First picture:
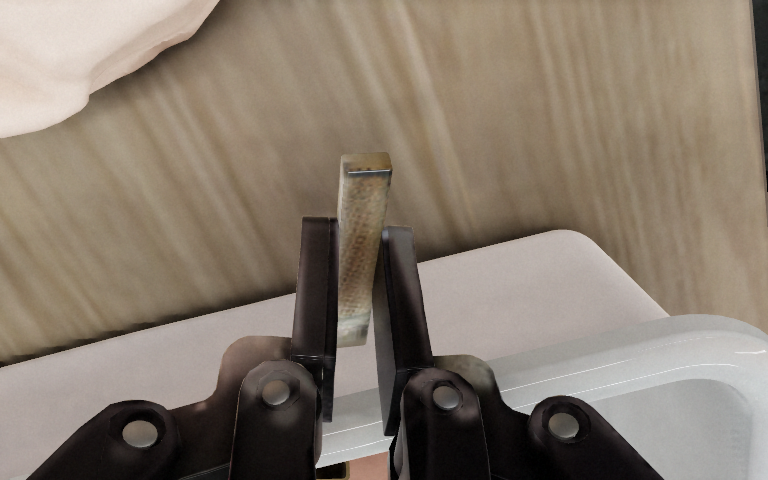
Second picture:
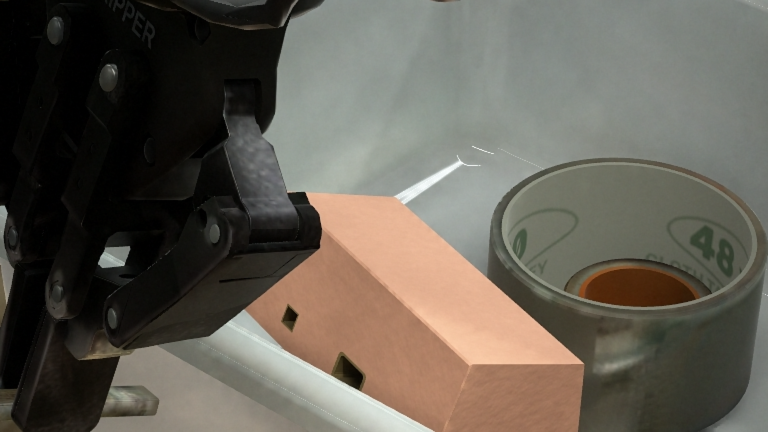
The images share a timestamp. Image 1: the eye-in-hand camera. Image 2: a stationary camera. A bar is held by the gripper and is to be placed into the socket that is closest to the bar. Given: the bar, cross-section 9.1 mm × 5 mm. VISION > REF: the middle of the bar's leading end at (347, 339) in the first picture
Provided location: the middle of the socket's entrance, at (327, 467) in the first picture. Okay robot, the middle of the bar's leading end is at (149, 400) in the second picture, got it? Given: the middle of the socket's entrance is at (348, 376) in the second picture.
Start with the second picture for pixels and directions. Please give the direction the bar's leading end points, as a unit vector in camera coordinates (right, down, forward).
[0.77, 0.02, 0.64]
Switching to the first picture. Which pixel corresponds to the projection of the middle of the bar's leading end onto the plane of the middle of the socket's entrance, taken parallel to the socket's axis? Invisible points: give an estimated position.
(335, 440)
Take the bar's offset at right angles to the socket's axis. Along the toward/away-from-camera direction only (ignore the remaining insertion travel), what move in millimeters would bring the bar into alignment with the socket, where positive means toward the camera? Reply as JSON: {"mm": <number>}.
{"mm": 8.9}
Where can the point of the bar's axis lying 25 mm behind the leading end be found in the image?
(354, 278)
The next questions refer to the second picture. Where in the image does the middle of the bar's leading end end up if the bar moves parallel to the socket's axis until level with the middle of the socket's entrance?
(332, 397)
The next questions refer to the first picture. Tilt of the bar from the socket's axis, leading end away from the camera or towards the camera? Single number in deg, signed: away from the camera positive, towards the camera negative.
-1
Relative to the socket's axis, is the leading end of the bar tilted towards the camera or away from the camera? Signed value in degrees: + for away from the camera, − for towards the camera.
-1
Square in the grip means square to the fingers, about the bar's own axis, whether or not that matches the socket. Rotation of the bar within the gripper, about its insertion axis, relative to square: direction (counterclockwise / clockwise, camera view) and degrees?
counterclockwise, 9°
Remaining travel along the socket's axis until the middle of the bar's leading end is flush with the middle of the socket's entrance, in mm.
61.2 mm
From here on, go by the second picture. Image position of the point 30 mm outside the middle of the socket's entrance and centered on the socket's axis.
(261, 376)
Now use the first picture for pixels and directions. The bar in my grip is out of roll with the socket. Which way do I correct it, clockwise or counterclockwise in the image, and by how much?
Clockwise, by 7°.
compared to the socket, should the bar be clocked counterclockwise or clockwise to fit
clockwise
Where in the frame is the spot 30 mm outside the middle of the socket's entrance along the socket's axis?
(332, 426)
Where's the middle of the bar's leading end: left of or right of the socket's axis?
Right
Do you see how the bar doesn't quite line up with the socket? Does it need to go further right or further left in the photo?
It needs to go further left.
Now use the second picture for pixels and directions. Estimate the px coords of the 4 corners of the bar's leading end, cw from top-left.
(142, 384), (161, 399), (156, 416), (138, 401)
